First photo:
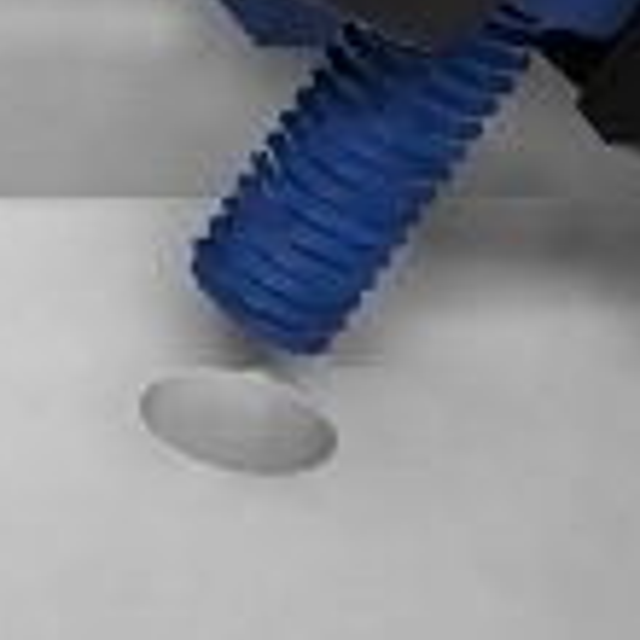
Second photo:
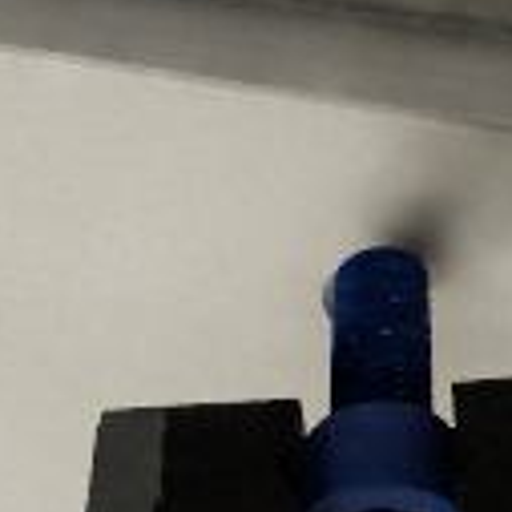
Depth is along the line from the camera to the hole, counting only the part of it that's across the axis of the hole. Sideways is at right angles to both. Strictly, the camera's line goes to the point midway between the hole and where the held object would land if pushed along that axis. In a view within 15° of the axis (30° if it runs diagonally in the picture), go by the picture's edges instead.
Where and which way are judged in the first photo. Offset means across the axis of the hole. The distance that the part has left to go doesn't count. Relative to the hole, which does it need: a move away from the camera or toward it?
toward
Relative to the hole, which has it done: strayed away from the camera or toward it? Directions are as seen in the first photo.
away
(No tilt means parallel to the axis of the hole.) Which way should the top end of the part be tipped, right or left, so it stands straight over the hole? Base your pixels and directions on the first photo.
It should be tipped left.
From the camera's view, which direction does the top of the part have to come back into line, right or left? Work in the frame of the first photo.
Left
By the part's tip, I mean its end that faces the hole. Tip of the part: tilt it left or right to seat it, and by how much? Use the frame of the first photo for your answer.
Right by 21°
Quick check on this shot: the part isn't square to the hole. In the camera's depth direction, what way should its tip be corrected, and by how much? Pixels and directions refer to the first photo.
Away from the camera, 7°
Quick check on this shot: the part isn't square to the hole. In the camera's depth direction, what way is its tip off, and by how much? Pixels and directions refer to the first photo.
Toward the camera, 7°
